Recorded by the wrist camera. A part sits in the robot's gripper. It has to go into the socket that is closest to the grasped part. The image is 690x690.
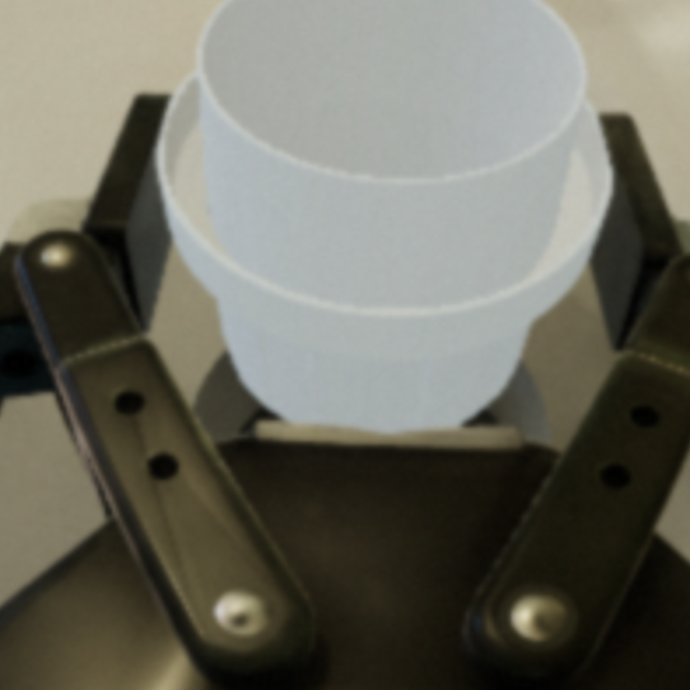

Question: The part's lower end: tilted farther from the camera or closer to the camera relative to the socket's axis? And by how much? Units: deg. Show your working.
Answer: If it were straight, the part would be seen about 32° from end-on
It's seen about 38° from end-on
Its top leans 38 - 32 = 6° farther from the camera, so its lower end points closer to the camera
So: 6° closer

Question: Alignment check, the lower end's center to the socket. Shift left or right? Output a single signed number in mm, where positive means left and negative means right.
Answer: 2.1

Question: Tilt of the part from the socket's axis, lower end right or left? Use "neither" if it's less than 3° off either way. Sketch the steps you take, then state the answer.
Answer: Lower end at (373,320)
50 mm back along its center line: (387,124)
If it were straight, that would be at (366,148)
The difference has a component of 22.6 px right
At about 6.46 px/mm, that's 22.6 / 6.46 = 3.5 mm
Its top leans asin(3.5 / 50) = 4° that way, so its lower end points left
So: Left

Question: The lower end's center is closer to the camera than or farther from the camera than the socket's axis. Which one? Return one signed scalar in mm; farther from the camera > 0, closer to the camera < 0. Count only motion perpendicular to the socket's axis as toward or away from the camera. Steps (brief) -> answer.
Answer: Lower end at (373,320), socket at (367,437)
Gap along the axis ≈ 4.8 mm
Pushed straight in, it lands at (373,333)
Its miss has a component of 103.6 px farther from the camera
Scale that way ≈ 4.53 px/mm
Offset = 103.6 / 4.53 = 22.9 mm
So: 22.9
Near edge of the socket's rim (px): (377,610)
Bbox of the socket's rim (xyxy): [186, 288, 549, 610]
